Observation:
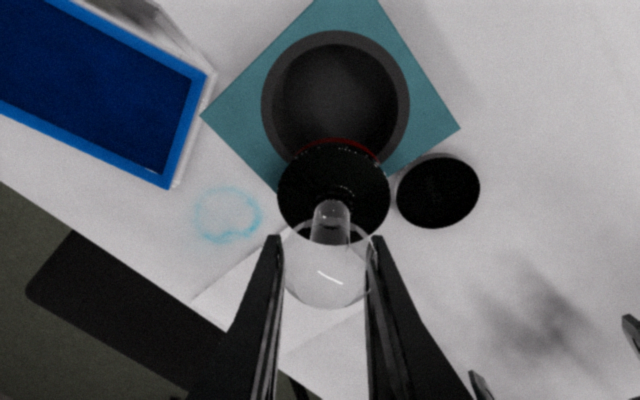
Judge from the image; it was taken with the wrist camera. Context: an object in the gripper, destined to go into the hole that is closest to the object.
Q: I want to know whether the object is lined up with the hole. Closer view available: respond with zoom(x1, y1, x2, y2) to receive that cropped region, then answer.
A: zoom(130, 0, 500, 370)
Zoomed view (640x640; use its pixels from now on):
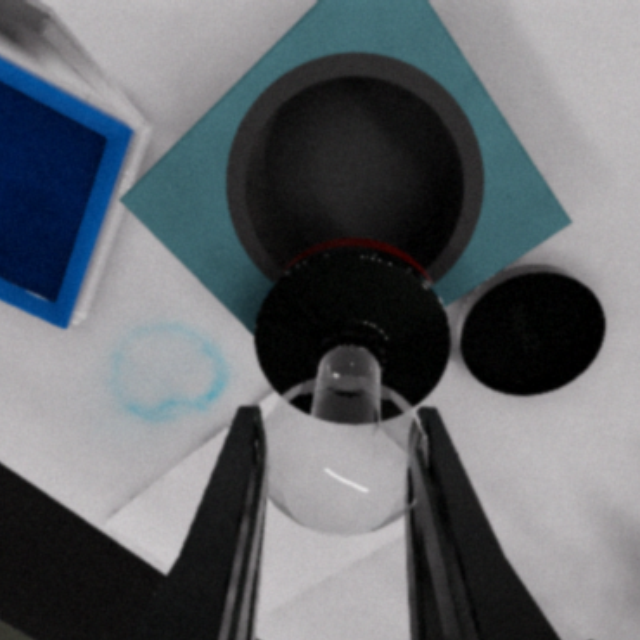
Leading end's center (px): (353, 319)
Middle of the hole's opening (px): (353, 196)
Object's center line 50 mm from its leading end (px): (344, 428)
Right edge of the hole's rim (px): (462, 204)
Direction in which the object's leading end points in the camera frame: [0.08, -0.50, 0.86]
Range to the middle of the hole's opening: 15.4 cm
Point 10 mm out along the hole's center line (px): (351, 207)
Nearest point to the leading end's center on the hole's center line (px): (352, 200)
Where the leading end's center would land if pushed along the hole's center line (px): (353, 313)
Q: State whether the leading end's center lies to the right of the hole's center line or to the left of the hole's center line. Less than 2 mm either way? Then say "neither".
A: Right
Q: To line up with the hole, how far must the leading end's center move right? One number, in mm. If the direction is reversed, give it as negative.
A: -2.7
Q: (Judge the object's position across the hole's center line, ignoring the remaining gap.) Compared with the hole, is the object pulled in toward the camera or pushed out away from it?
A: Pushed out
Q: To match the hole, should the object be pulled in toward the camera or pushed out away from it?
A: Pulled in
